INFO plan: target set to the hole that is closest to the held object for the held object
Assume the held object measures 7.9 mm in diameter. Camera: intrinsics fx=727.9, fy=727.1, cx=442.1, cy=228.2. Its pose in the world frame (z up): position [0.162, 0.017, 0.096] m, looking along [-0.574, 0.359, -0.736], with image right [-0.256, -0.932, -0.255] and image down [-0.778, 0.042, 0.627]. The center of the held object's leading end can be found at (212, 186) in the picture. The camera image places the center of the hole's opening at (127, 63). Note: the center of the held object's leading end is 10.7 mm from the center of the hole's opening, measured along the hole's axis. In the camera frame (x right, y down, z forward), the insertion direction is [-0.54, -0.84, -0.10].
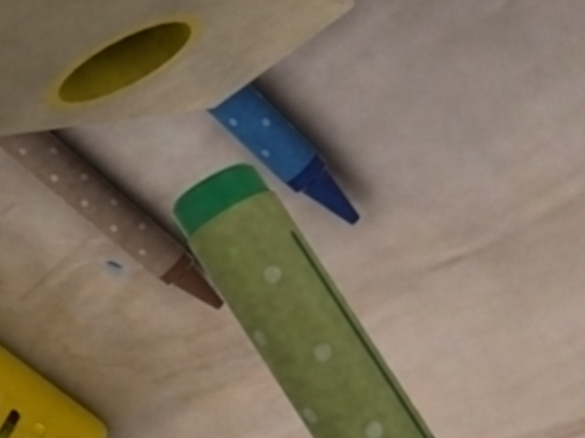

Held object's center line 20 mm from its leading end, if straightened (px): (348, 387)
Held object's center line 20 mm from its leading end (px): (346, 394)
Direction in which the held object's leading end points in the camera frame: [-0.55, -0.84, 0.02]
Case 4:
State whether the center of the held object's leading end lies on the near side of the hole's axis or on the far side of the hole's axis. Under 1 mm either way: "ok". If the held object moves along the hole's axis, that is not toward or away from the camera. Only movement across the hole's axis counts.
Far side
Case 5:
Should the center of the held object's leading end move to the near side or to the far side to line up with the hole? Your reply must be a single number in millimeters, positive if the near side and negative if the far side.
3.4
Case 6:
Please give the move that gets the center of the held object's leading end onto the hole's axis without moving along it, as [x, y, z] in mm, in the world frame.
[1.7, -1.9, 2.1]
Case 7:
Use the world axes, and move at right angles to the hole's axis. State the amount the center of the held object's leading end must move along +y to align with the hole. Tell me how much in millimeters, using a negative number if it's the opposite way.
-1.9
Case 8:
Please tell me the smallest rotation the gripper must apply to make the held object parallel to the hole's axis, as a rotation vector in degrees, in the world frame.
[1, -6, -4]
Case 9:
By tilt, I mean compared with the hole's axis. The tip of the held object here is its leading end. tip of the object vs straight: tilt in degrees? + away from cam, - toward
+7°
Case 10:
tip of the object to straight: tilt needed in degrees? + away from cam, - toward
-7°
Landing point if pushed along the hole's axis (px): (135, 73)
